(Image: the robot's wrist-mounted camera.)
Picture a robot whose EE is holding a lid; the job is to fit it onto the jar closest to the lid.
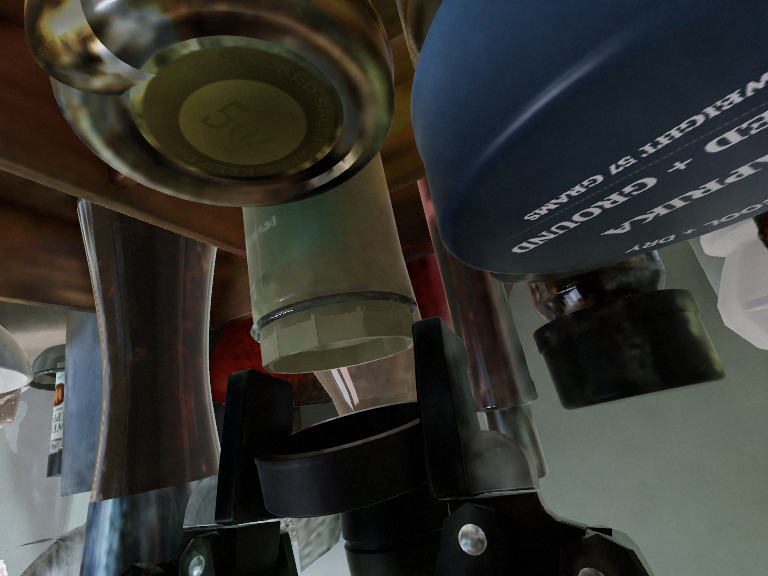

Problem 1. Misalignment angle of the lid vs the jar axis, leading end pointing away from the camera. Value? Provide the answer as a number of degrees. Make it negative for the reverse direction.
-10
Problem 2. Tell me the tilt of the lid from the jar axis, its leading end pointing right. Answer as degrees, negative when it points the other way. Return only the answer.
-4
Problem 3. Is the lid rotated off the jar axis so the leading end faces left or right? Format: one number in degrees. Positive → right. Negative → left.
-4
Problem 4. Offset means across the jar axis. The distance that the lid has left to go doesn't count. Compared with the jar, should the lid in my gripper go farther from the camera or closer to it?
It should go farther from the camera.
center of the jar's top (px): [341, 356]
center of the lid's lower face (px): [353, 425]
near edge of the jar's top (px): [339, 341]
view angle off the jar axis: 80°
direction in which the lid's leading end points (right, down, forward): [-0.24, -0.96, 0.13]
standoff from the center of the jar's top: 19.1 mm
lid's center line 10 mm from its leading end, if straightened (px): [359, 466]
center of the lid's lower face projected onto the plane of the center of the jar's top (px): [341, 352]
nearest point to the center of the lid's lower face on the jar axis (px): [352, 425]
